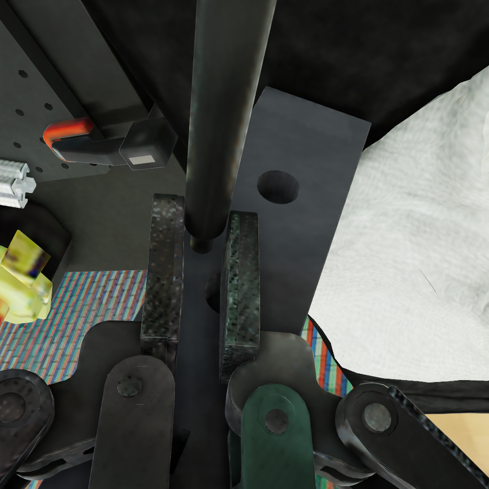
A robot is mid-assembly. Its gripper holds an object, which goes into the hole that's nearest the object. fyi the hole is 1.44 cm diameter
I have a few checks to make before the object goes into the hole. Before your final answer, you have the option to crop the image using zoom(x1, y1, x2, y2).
zoom(20, 80, 310, 370)
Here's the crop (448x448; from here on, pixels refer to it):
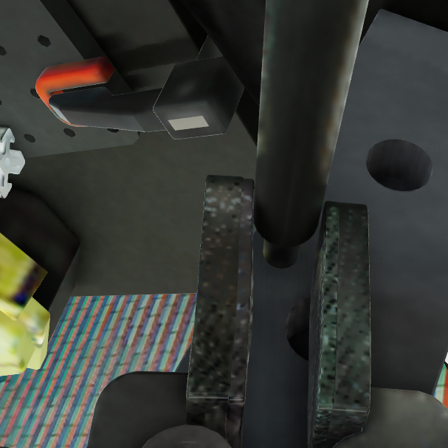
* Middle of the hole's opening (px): (325,328)
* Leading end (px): (281,252)
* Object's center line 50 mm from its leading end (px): (308,62)
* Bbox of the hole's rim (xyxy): [284, 294, 364, 365]
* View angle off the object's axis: 25.2 degrees
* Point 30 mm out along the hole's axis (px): (346,233)
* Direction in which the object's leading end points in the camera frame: [-0.14, 0.42, 0.90]
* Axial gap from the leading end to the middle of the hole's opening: 14.1 mm
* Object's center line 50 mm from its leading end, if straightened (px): (306,12)
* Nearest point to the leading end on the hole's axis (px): (334,288)
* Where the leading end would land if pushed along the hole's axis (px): (276,295)

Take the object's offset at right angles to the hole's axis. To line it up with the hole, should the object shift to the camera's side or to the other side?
the camera's side

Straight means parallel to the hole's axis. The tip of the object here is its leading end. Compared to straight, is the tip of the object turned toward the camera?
No

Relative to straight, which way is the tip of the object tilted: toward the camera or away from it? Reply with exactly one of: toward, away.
away

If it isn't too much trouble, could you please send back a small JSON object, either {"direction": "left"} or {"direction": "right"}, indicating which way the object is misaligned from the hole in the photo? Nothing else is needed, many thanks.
{"direction": "left"}

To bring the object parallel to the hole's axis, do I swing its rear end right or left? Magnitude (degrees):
Left, 1.5 degrees
